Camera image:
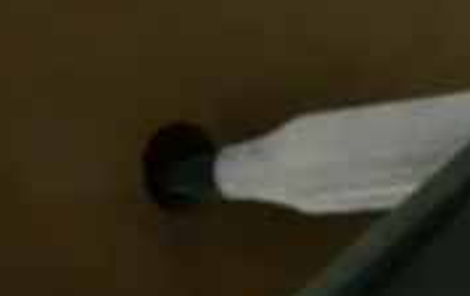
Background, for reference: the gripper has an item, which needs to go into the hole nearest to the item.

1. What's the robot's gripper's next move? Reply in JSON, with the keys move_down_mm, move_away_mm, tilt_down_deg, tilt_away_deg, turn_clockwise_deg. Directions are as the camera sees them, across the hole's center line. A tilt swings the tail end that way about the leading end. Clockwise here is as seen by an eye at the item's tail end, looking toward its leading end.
{"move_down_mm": -0.8, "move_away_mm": 2.7, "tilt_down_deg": 1, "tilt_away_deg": -15, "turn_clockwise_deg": 0}

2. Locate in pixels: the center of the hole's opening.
[182, 169]

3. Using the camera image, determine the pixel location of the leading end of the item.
[165, 179]

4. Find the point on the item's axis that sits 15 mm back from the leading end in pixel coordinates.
[310, 164]

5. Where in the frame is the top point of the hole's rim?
[177, 121]

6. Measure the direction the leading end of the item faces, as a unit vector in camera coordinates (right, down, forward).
[-0.89, 0.10, 0.45]

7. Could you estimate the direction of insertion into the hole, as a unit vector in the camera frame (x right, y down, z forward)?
[-0.75, 0.08, 0.66]

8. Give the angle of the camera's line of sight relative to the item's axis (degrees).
51

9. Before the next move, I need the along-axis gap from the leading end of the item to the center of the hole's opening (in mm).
1.1

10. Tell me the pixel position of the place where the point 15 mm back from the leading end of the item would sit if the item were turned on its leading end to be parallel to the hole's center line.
[278, 169]

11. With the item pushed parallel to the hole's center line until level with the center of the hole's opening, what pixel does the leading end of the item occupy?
[157, 180]

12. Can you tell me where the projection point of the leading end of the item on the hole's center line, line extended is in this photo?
[190, 168]
